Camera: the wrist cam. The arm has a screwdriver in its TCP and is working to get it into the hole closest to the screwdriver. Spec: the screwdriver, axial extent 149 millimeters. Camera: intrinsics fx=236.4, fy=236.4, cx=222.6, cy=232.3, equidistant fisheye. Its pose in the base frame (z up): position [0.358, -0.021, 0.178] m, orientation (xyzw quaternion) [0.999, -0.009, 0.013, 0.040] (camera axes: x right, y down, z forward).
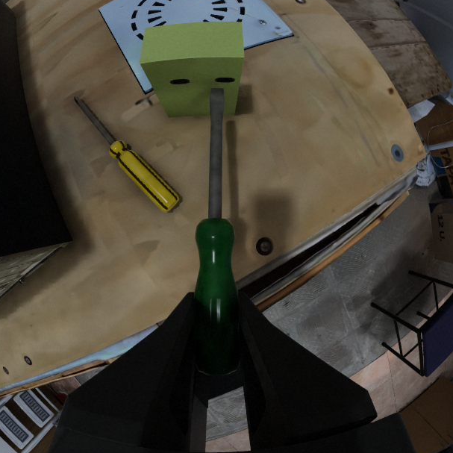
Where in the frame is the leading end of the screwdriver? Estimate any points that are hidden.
(217, 88)
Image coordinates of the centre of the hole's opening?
(225, 80)
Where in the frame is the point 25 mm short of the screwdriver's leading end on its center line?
(217, 122)
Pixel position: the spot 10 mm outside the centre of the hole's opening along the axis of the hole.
(225, 94)
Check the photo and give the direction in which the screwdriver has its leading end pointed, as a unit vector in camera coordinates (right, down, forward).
[-0.01, -0.99, 0.14]
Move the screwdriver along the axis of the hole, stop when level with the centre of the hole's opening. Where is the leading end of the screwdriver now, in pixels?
(217, 81)
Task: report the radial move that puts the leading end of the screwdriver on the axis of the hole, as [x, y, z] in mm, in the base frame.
[4.5, 0.0, 1.4]
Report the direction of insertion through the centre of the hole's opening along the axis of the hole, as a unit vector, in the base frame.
[0.00, 1.00, 0.00]
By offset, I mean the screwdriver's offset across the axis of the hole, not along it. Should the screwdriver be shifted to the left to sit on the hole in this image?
No
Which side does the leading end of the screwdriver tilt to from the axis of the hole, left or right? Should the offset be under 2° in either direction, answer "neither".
neither
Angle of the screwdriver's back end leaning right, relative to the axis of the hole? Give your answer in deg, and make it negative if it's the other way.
0
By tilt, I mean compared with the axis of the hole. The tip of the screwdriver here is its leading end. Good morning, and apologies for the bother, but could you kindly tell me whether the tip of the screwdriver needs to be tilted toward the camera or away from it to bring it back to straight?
Toward
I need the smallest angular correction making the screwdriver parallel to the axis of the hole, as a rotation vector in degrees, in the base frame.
[12, 0, 1]
